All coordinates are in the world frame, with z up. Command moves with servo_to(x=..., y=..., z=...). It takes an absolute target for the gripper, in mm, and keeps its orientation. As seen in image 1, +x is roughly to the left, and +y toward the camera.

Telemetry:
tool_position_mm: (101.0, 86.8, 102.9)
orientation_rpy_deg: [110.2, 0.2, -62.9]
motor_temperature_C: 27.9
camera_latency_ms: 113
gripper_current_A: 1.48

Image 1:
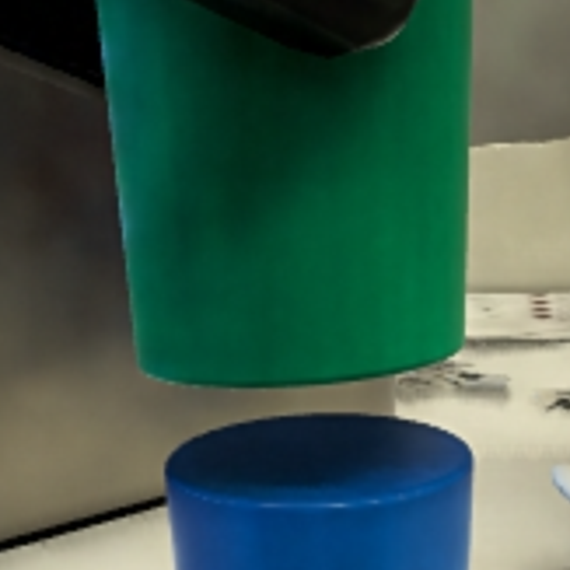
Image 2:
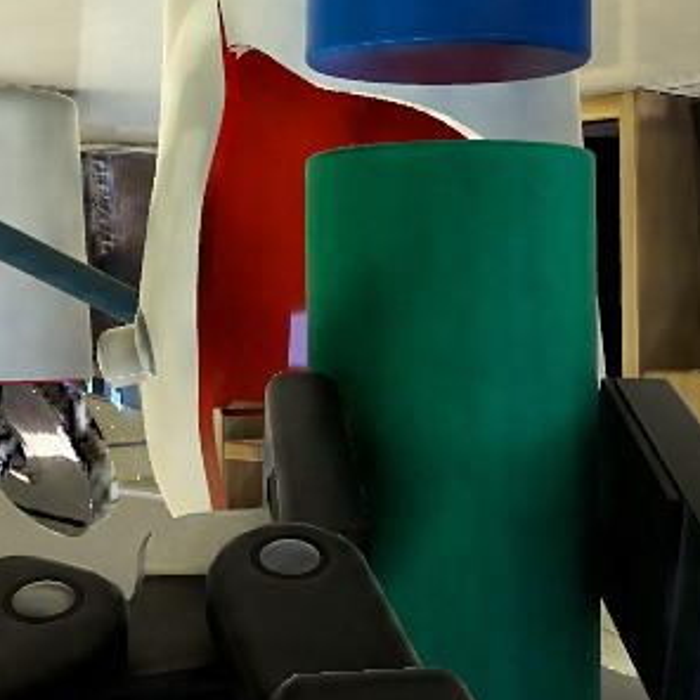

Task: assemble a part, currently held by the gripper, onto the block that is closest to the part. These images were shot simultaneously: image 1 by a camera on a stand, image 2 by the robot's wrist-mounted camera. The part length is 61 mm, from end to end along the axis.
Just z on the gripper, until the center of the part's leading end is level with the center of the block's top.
servo_to(x=101.0, y=86.8, z=93.4)
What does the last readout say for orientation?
[110.2, 0.2, -62.9]
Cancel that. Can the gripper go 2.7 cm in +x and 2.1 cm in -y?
servo_to(x=128.0, y=65.8, z=102.9)
